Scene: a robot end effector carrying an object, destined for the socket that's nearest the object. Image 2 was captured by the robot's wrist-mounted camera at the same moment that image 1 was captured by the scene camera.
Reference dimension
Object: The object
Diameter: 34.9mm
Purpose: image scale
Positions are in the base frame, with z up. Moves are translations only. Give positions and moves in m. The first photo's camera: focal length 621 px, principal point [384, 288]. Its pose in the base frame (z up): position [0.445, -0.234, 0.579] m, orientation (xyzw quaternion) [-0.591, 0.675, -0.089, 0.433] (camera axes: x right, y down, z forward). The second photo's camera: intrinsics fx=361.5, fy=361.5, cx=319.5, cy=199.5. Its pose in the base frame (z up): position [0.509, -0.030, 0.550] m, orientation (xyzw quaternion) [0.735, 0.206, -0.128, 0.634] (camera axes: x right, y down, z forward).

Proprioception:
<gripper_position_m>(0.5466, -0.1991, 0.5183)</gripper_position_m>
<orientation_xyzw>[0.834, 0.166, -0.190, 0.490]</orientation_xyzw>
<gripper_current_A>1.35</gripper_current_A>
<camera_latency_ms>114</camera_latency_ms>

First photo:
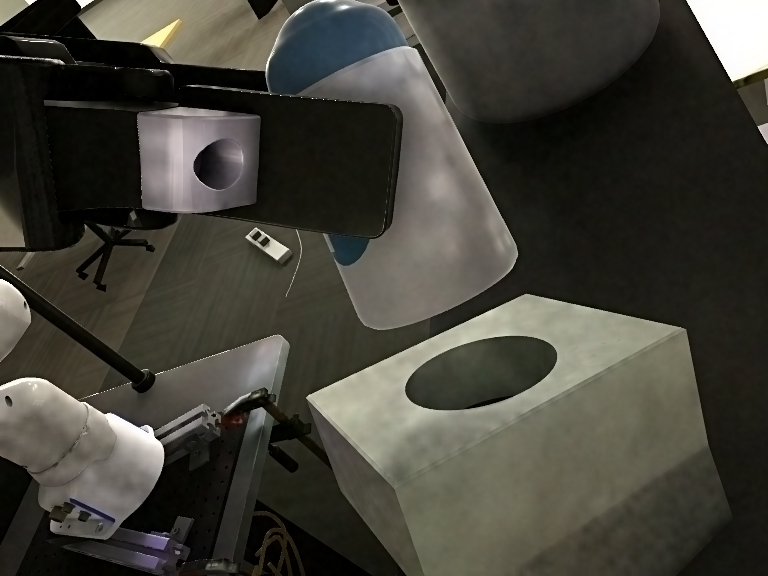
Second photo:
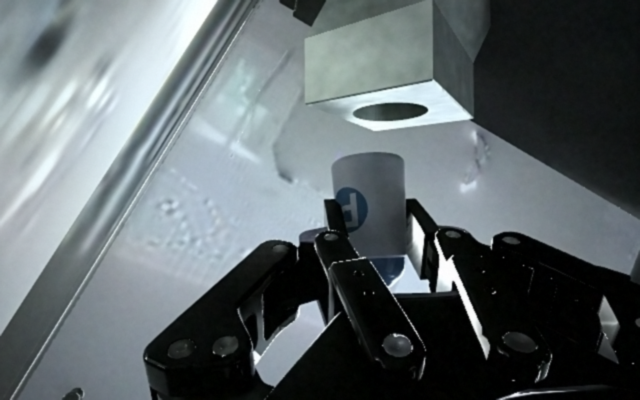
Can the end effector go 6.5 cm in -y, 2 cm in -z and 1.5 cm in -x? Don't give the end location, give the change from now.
(-0.0150, -0.0650, -0.0200)

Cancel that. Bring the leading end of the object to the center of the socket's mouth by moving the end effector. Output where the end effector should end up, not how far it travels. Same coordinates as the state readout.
(0.5457, -0.1965, 0.4925)
